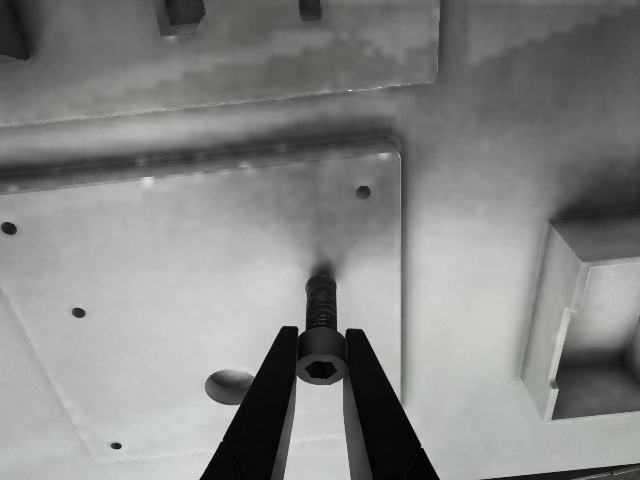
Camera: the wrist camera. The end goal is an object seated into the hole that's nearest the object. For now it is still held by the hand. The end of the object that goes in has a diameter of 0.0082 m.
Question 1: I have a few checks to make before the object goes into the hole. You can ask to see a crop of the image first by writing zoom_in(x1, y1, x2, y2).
zoom_in(240, 210, 390, 360)
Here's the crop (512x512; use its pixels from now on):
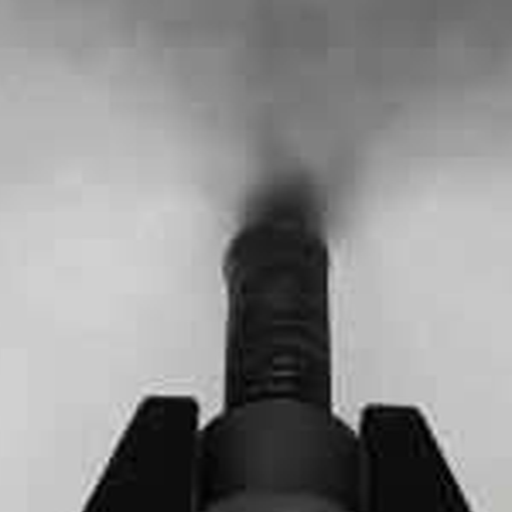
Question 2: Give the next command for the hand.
Tilt the object's back end 4 deg right and 6 deg toward the camera, pivoting on its leading end. Move the object 1.9 mm away from the camera. Then slide it straight in.
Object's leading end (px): [278, 259]
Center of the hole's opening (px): [276, 264]
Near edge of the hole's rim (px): [272, 222]
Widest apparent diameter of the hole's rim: 106 px
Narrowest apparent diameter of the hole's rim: 83 px
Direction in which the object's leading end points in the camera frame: [0.01, -0.64, 0.77]
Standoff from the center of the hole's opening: 1.8 mm
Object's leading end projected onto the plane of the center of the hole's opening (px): [277, 246]
